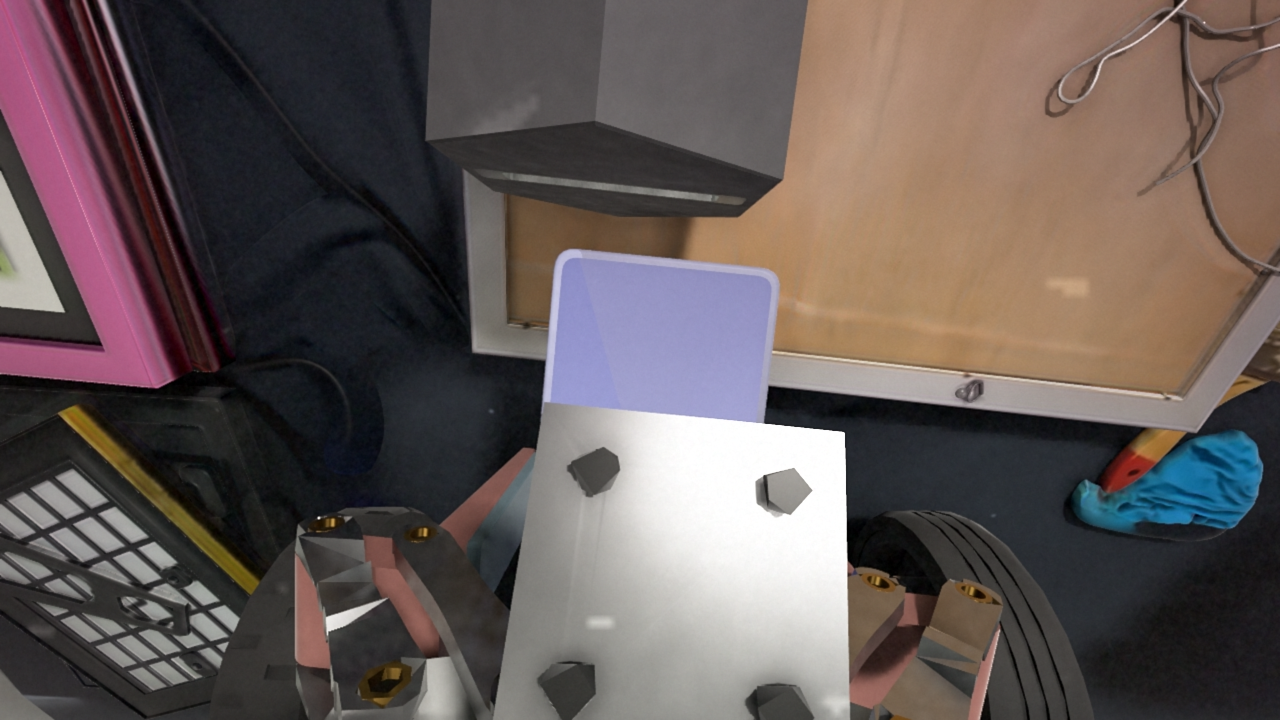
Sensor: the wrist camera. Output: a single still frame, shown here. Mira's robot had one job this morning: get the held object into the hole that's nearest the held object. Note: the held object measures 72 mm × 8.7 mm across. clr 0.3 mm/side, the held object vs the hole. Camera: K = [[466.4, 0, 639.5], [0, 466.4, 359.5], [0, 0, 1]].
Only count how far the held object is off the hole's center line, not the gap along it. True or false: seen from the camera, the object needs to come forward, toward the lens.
False

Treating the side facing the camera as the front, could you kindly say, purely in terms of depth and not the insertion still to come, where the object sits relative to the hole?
In front of it

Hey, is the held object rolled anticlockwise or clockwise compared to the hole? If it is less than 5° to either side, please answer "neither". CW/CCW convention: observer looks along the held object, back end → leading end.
neither

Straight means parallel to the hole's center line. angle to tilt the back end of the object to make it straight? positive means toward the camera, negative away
-3°

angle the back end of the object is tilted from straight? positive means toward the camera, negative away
+3°

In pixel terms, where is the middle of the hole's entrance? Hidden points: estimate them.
[611, 187]

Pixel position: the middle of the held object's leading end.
[668, 259]

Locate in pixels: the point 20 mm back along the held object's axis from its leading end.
[662, 321]

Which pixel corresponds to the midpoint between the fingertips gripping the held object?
[644, 479]

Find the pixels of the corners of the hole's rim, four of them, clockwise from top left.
[500, 172], [719, 195], [715, 201], [508, 179]

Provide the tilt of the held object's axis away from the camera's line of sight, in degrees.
81

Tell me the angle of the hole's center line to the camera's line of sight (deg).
77

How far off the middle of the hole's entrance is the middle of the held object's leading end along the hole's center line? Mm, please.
23 mm

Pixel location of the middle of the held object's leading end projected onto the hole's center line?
[605, 255]

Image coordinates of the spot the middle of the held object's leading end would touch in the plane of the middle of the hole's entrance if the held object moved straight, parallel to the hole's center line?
[676, 186]

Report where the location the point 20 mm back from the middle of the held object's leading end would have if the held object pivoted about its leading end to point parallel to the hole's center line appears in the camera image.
[661, 321]
